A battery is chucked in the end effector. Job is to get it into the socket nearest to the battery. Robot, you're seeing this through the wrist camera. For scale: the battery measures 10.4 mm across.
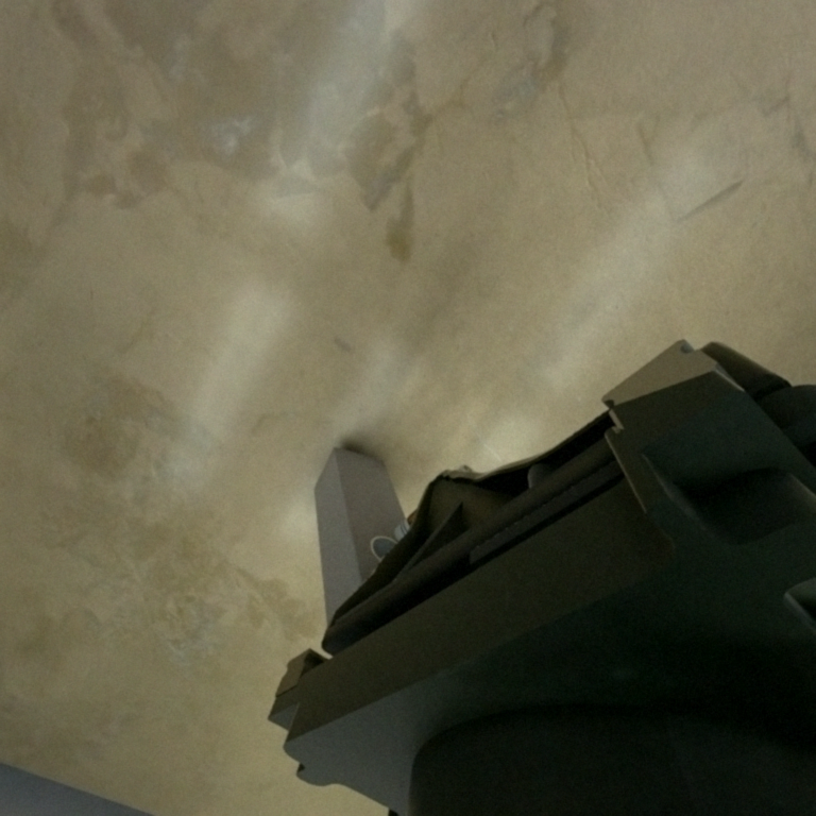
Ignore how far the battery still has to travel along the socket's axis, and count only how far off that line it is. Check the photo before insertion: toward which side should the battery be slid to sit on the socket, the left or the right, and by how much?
The left, 3 mm

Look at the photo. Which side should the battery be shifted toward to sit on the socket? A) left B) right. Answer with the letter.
A

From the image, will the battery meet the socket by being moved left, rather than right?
Yes

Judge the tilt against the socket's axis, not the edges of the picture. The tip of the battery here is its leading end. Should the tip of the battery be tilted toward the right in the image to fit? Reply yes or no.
yes

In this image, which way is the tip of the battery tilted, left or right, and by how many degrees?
Left, 14 degrees

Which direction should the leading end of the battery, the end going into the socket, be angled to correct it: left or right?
right

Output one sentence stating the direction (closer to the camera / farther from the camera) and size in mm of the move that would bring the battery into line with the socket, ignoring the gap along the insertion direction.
Move it 6 mm closer to the camera.

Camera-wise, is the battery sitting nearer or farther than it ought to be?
farther
